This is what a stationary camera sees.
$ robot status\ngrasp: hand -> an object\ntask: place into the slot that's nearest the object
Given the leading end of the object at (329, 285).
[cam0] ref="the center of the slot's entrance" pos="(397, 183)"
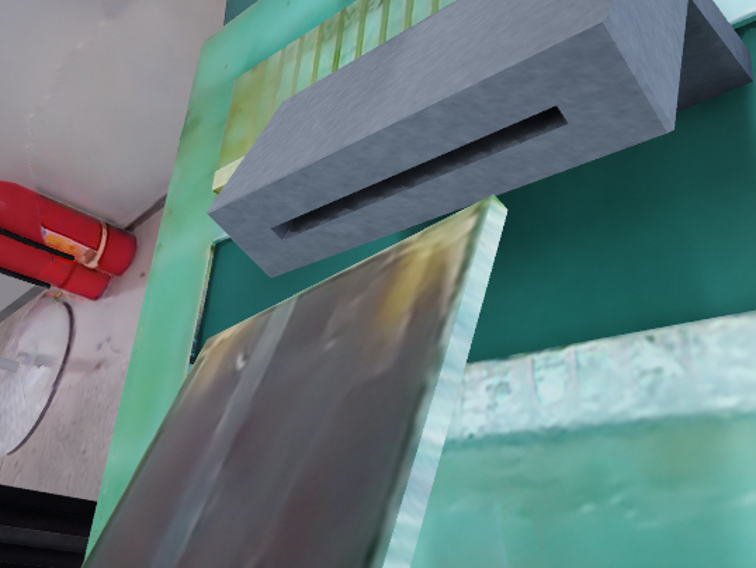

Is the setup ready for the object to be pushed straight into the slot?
No. Twist the object 6° clockwise, as seen from its tail end. Shift the object 3 mm to the right and 5 mm further from the camera. Then push it straight in.
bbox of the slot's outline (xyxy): [270, 105, 568, 240]
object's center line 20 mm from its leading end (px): (283, 387)
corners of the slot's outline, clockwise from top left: (270, 228), (556, 105), (568, 123), (282, 240)
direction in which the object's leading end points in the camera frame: [0.30, -0.72, 0.63]
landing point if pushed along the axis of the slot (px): (391, 159)
